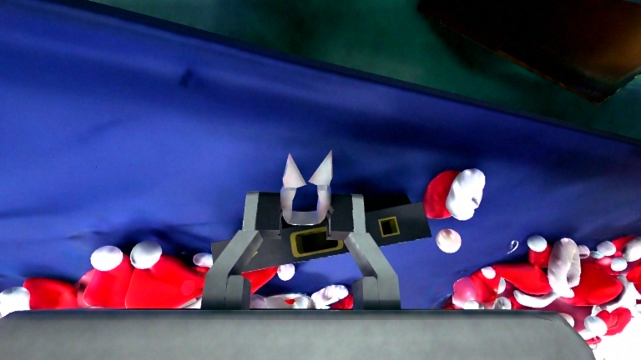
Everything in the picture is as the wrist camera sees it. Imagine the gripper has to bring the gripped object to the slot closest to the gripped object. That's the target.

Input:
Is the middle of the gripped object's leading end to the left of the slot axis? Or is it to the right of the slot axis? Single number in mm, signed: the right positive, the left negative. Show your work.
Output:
Leading end at (303, 218), slot at (316, 240)
Gap along the axis ≈ 15.9 mm
Pushed straight in, it lands at (307, 220)
Its miss has a component of 8.7 px to the left
Scale that way ≈ 1.55 px/mm
Offset = 8.7 / 1.55 = 5.6 mm
Final answer: -5.6
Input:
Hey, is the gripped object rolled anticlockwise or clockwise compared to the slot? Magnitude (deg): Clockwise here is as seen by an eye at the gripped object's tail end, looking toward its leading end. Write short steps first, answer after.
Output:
Across its leading end, its midline runs from (294, 218) to (312, 218)
Matched to the slot, that would run from (295, 220) to (312, 217)
So it's rolled about 9° clockwise
Final answer: clockwise, 9 degrees
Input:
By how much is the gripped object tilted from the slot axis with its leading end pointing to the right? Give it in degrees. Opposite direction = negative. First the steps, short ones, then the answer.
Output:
Leading end at (303, 218)
50 mm back along its center line: (305, 197)
If it were straight, that would be at (283, 208)
The difference has a component of 21.7 px to the right
At about 2.34 px/mm, that's 21.7 / 2.34 = 9.3 mm
Its tail end leans asin(9.3 / 50) = 11° that way, so its leading end points to the left
Final answer: -11
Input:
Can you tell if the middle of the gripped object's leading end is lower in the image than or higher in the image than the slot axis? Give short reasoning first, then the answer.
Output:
Leading end at (303, 218), slot at (316, 240)
Gap along the axis ≈ 15.9 mm
Pushed straight in, it lands at (307, 220)
Its miss has a component of 20.1 px toward the top of the picture
Scale that way ≈ 1.58 px/mm
Offset = 20.1 / 1.58 = 12.7 mm
Final answer: higher
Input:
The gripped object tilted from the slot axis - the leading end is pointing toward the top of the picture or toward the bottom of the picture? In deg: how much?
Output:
down, 5 degrees
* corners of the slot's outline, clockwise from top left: (294, 234), (334, 226), (338, 246), (297, 254)
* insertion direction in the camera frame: [0.11, 0.22, 0.97]
